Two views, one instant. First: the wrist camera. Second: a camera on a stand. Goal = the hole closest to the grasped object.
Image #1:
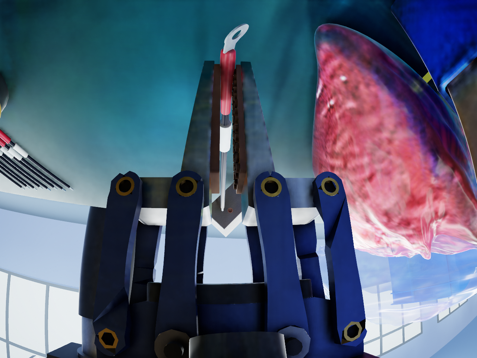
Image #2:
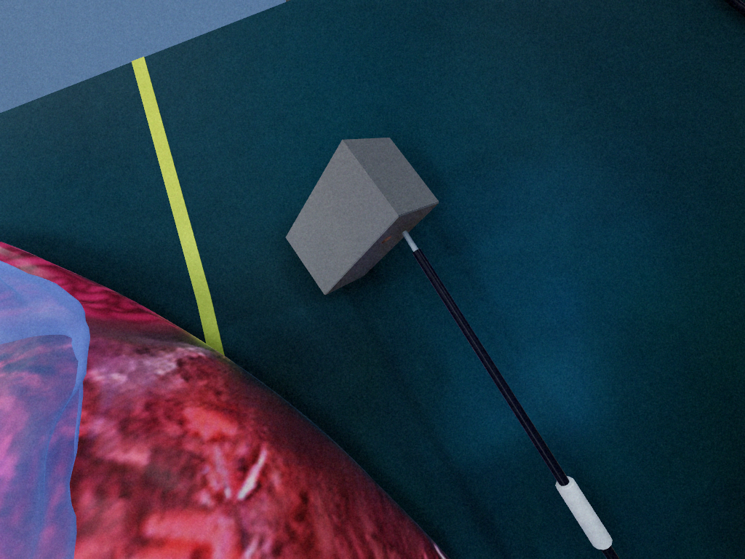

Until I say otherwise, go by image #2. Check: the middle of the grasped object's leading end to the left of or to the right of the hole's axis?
right

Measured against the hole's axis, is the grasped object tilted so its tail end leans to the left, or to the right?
left

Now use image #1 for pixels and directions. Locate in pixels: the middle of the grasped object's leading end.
(222,210)

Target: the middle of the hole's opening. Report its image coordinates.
(230,210)

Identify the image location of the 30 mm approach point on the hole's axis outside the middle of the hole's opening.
(229,200)

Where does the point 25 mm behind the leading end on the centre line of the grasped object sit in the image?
(222,201)

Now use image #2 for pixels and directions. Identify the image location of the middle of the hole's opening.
(386,239)

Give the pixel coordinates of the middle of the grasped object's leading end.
(404,231)

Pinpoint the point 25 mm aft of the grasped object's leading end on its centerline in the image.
(434,279)

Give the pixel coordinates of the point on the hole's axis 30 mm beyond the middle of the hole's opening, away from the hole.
(426,295)

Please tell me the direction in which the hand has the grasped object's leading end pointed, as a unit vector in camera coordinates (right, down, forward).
[-0.52, -0.85, 0.13]

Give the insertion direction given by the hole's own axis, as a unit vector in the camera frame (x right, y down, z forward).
[-0.57, -0.81, 0.13]

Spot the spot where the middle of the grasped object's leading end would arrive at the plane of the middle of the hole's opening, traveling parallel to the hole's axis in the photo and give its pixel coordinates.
(401,228)

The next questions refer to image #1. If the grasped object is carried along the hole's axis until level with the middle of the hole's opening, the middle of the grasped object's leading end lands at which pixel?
(222,210)
